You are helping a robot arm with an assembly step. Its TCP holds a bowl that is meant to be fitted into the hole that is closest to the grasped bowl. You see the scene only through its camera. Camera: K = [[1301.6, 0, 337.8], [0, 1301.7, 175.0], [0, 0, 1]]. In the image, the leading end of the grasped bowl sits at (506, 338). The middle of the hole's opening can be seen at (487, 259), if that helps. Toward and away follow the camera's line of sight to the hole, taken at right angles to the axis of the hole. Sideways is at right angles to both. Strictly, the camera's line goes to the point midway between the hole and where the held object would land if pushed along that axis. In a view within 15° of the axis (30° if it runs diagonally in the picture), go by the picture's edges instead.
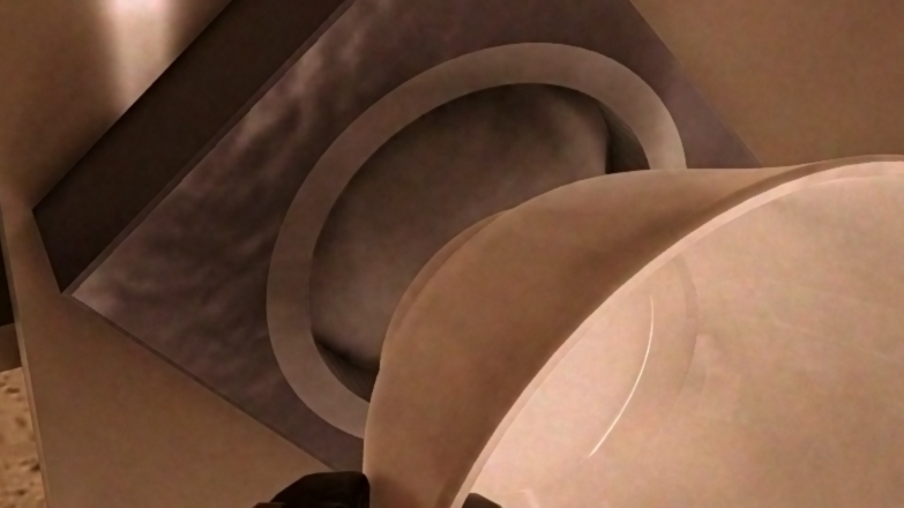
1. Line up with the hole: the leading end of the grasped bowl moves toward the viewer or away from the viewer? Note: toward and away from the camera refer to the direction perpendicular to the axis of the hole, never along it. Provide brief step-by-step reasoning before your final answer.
Leading end at (506, 338), hole at (487, 259)
Gap along the axis ≈ 32.7 mm
Pushed straight in, it lands at (434, 251)
Its miss has a component of 40.7 px toward the viewer
Scale that way ≈ 3.5 px/mm
Offset = 40.7 / 3.5 = 11.6 mm
=> Away
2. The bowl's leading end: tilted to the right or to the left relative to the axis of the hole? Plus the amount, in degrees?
8 degrees left
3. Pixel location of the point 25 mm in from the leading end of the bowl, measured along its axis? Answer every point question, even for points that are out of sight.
(585, 405)
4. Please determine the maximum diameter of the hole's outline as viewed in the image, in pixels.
386
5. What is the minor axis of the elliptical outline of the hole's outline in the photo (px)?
285
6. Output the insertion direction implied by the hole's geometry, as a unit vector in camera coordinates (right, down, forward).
[-0.36, -0.46, 0.81]
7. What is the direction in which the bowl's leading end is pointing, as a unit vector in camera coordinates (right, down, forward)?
[-0.46, -0.37, 0.81]
